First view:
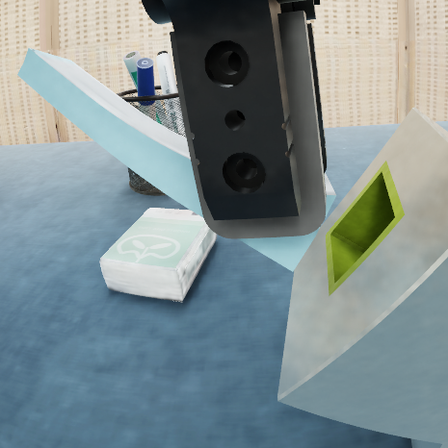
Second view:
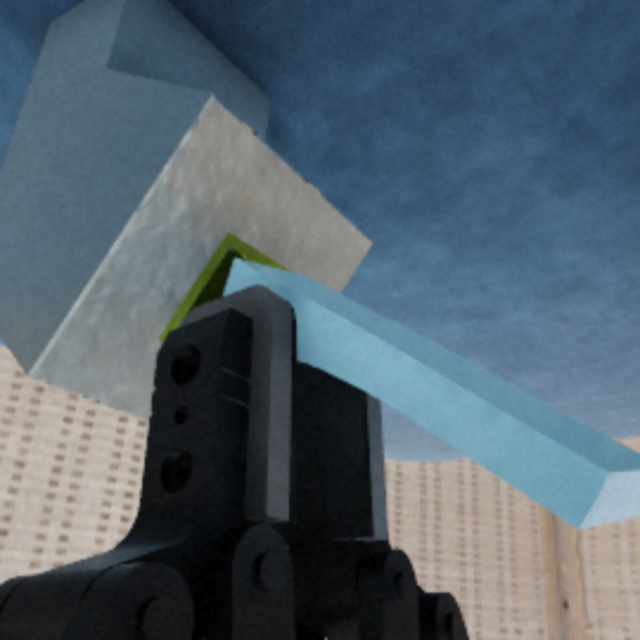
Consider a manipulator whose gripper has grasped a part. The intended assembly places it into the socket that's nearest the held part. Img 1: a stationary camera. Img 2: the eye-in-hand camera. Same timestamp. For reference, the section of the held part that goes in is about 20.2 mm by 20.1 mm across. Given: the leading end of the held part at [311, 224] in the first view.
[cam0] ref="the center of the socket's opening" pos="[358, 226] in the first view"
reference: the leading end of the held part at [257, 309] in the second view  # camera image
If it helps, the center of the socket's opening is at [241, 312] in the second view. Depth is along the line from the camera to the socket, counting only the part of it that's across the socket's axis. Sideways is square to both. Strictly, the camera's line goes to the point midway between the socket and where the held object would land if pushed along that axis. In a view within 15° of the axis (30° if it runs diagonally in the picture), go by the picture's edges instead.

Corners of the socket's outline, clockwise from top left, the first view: [381, 171], [397, 215], [331, 287], [330, 233]
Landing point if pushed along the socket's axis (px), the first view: [354, 248]
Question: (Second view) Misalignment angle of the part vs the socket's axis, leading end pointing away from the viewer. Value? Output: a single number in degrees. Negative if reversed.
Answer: -0.9
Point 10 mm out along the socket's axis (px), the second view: [266, 329]
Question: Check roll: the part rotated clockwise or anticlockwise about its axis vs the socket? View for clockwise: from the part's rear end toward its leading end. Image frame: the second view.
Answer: Anticlockwise
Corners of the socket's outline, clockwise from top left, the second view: [233, 241], [303, 291], [248, 376], [171, 337]
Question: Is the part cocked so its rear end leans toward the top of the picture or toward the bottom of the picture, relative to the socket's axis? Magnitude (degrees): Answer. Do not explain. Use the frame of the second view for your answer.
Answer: Up, 1.5°
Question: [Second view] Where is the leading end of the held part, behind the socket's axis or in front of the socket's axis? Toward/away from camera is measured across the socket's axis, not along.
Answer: In front
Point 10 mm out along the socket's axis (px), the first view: [324, 206]
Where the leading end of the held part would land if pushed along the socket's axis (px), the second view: [227, 289]
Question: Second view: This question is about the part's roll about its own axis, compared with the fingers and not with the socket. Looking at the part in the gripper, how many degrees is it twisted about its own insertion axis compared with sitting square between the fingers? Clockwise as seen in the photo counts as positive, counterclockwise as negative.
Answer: -11.2°
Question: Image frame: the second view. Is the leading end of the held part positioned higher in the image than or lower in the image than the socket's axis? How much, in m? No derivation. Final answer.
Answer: Higher, 0.0023 m
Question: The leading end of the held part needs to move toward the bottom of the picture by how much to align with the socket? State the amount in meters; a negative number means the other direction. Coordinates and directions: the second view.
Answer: 0.0023
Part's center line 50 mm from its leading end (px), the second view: [450, 424]
